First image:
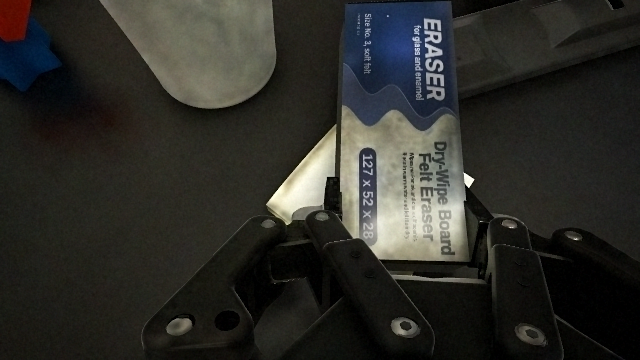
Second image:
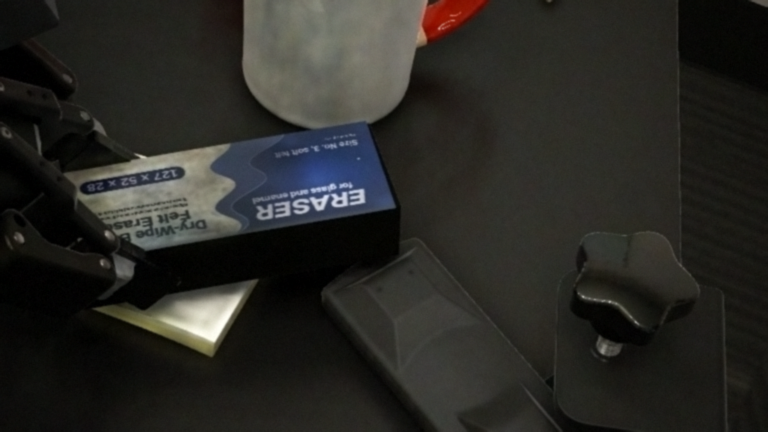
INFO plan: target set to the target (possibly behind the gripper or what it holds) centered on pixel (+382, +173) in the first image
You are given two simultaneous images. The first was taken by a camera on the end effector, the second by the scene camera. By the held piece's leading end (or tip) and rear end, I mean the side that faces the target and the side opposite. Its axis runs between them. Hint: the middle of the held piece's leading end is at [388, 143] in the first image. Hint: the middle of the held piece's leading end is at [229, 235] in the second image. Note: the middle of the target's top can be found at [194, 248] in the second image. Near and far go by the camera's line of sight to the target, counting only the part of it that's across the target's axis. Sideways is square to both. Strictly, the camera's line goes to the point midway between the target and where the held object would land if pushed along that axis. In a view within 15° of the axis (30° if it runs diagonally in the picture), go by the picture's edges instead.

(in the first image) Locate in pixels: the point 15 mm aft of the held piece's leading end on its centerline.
[391, 130]
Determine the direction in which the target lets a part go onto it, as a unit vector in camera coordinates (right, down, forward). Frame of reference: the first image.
[-0.01, 0.39, 0.92]
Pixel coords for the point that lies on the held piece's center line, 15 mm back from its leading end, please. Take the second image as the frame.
[227, 209]
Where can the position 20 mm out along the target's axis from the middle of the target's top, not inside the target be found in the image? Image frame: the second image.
[196, 216]
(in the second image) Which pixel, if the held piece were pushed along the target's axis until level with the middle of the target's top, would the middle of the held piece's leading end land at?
[228, 248]
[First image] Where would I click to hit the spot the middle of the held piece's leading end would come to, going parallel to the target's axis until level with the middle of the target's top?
[385, 150]
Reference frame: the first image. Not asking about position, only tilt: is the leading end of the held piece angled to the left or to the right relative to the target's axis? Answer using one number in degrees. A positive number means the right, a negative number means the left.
2
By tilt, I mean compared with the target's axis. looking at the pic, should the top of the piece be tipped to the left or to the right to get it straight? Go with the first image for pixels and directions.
right
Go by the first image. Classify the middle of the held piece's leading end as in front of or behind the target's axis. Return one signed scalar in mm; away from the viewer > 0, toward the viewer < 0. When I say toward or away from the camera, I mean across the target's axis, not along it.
13.7
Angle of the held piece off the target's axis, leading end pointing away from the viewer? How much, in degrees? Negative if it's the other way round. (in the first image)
7
